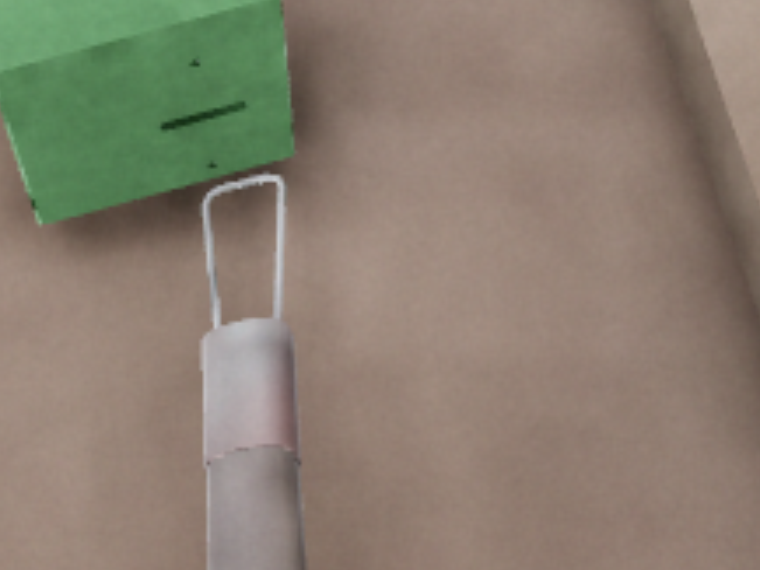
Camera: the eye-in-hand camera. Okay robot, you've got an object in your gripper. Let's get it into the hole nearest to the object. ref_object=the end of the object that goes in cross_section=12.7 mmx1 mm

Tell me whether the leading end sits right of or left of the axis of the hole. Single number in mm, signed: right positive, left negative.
2.3
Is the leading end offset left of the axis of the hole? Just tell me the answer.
no
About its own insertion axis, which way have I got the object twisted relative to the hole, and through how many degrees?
Counterclockwise, through 14 degrees.
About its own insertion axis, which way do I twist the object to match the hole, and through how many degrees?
Clockwise, through 14 degrees.
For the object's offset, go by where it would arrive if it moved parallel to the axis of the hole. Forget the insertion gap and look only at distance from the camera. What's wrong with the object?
Too close to the camera.
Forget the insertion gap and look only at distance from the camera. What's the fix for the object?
Move it away from the camera.
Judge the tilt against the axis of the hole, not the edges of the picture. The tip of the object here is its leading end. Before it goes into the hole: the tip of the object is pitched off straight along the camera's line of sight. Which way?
Away from the lens
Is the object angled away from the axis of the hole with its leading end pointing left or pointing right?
right
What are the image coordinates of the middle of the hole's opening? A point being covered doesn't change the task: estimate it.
(204, 116)
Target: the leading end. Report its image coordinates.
(243, 180)
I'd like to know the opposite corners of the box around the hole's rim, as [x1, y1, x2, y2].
[159, 99, 249, 132]
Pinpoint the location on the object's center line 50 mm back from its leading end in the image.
(255, 479)
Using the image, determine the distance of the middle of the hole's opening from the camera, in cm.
25.1 cm
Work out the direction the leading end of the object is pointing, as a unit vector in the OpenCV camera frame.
[-0.02, -0.77, 0.64]
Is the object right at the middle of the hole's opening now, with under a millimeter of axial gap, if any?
no
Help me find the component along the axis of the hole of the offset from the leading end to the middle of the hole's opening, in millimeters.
14.4 mm
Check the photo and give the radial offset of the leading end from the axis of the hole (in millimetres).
2.9 mm
